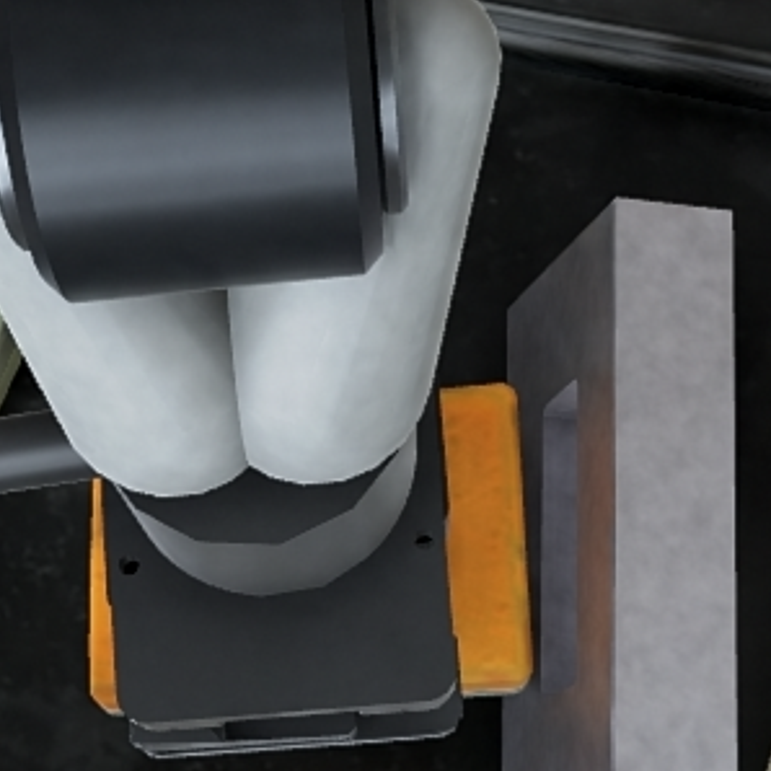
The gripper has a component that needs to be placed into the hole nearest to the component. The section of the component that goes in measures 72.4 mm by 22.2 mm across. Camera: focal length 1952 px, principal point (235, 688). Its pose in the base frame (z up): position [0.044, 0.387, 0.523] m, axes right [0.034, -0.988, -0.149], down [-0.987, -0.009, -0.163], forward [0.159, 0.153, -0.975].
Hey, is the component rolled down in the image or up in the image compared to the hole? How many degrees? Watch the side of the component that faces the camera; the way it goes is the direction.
Down, 0.6 degrees
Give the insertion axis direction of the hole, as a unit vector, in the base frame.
[0.00, -0.94, -0.34]
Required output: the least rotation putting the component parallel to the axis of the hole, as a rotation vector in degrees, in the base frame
[16, 1, -4]
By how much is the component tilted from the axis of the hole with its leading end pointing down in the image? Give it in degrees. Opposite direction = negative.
-8.2
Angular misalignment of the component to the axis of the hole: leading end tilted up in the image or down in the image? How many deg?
Up, 8.2 degrees
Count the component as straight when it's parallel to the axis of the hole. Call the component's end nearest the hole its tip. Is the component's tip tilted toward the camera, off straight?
Yes.
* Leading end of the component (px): (523, 538)
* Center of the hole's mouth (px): (559, 540)
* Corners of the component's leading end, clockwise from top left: (516, 384), (536, 676), (529, 689), (511, 409)
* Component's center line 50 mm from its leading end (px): (315, 550)
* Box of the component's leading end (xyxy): [511, 384, 536, 689]
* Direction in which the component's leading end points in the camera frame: [1.00, -0.05, -0.07]
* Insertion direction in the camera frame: [0.98, 0.06, 0.19]
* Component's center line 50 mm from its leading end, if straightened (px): (321, 521)
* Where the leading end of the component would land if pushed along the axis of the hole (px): (552, 540)
